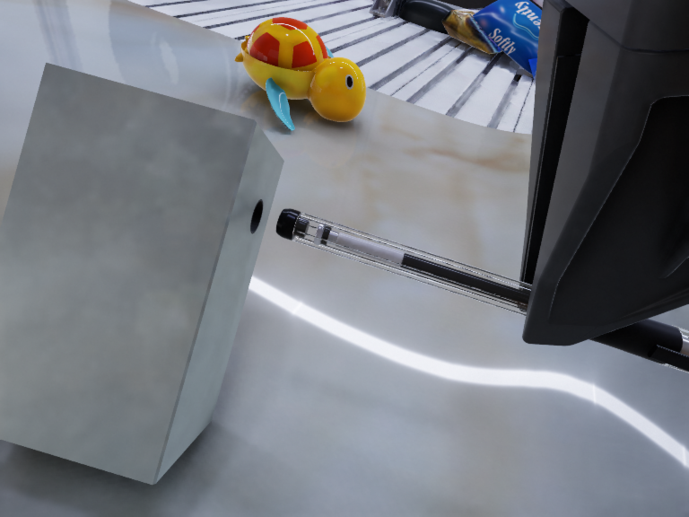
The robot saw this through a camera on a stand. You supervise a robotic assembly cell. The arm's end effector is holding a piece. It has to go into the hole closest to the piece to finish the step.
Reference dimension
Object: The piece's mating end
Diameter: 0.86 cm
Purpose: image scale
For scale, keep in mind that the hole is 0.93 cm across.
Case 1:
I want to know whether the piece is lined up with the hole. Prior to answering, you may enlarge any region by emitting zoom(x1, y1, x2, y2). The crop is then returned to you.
zoom(210, 140, 380, 310)
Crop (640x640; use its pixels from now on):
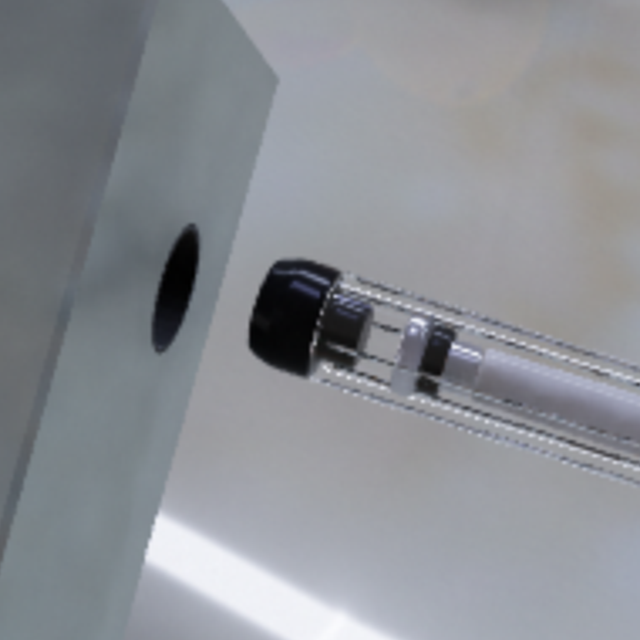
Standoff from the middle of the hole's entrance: 7 mm
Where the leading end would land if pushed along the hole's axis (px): [170, 279]
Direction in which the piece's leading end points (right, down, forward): [-0.95, -0.31, 0.04]
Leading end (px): [263, 305]
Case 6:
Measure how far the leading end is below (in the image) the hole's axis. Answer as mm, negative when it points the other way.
-1
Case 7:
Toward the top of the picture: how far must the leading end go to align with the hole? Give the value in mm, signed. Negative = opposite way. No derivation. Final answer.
-1
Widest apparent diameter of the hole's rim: 122 px
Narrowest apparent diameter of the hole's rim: 31 px
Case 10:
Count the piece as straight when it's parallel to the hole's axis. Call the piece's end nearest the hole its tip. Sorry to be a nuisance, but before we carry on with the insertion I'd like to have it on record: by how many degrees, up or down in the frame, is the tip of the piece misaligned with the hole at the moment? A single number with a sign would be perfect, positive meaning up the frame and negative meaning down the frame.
+2°
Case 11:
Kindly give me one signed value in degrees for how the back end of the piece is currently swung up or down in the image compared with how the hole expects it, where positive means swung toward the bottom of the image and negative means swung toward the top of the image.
+2°
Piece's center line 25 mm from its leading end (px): [579, 407]
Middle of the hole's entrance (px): [176, 288]
